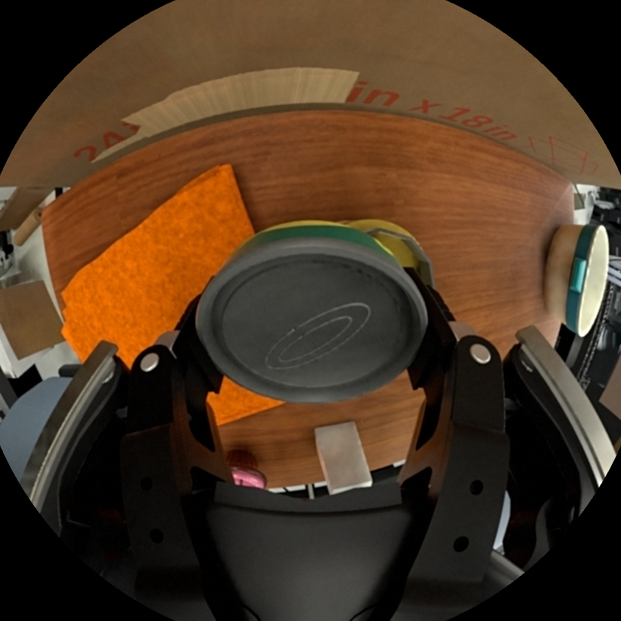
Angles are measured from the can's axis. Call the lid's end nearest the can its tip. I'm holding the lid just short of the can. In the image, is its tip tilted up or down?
Up
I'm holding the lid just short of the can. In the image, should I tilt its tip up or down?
Down
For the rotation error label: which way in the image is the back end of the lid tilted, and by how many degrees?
Left, 8°
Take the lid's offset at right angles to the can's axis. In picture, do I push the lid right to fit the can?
Yes
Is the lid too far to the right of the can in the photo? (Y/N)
N
